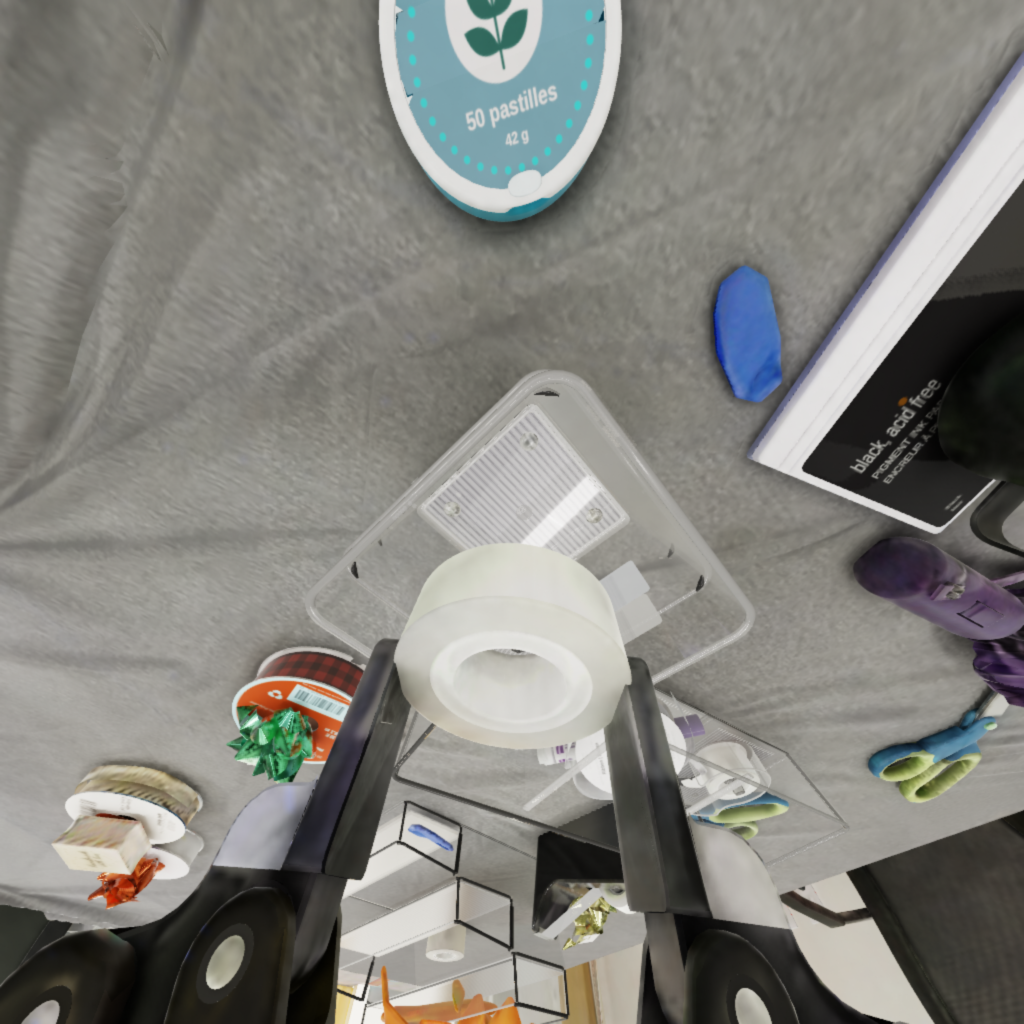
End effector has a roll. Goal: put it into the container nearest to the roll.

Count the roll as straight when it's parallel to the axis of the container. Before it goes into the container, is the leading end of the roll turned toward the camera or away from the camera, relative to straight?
toward
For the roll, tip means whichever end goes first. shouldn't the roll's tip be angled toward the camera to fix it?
no
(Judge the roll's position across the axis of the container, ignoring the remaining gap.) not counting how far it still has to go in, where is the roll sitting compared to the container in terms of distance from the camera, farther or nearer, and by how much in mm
nearer, 3.3 mm
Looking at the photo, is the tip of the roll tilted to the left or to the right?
To the right.
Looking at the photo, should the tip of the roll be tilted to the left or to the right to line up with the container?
To the left.
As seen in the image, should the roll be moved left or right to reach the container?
Right
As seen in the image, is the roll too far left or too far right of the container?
Too far left
